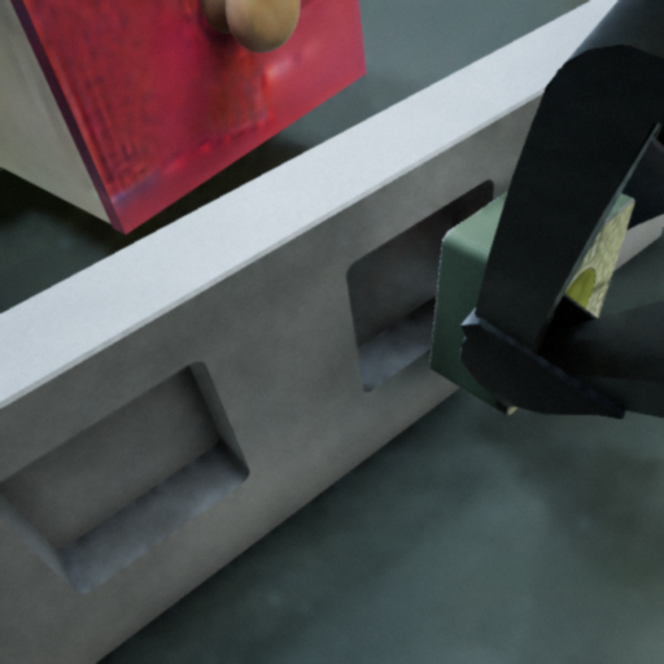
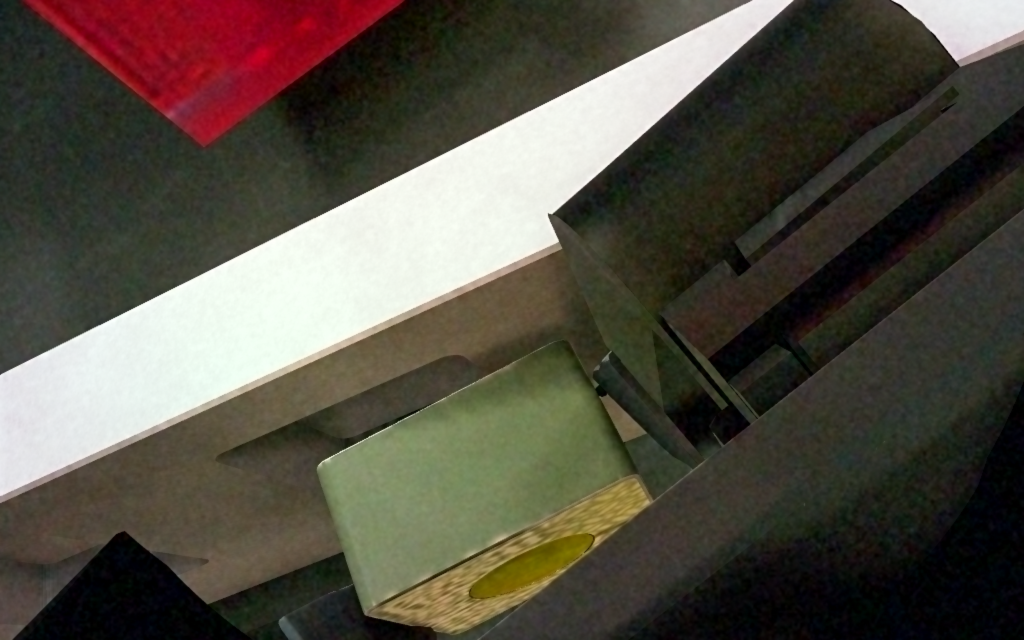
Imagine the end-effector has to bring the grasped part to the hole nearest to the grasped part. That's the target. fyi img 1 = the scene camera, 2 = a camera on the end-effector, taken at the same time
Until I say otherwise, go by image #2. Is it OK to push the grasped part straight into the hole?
Not yet. Tilt the grasped part's rear end 8° left and 2° to the far side, pivoting on its leading end. Roll it 8° counterclockwise, as seen from its rear end. Move the grasped part 12 mm left and 6 mm to the far side. Then guide it straight in.
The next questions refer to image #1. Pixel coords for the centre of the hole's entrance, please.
[426, 290]
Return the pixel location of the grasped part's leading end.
[486, 268]
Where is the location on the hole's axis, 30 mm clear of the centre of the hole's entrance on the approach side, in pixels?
[532, 366]
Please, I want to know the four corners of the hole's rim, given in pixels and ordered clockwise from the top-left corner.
[344, 267], [494, 174], [487, 308], [364, 396]
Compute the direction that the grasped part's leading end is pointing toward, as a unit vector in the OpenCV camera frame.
[-0.72, -0.46, 0.53]
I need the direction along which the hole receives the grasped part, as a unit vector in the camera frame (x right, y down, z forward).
[-0.61, -0.52, 0.60]
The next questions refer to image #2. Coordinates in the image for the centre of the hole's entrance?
[398, 439]
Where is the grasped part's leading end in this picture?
[477, 438]
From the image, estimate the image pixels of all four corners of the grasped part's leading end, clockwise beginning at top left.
[309, 465], [566, 332], [609, 416], [410, 519]
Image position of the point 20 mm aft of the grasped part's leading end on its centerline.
[531, 562]
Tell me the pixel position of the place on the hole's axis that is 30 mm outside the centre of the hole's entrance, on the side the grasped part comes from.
[440, 634]
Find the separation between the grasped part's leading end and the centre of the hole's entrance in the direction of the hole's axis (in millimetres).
5 mm
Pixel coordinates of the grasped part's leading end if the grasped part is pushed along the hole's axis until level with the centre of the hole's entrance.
[469, 406]
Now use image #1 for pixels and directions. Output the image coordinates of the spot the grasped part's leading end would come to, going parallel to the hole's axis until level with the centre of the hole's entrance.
[469, 257]
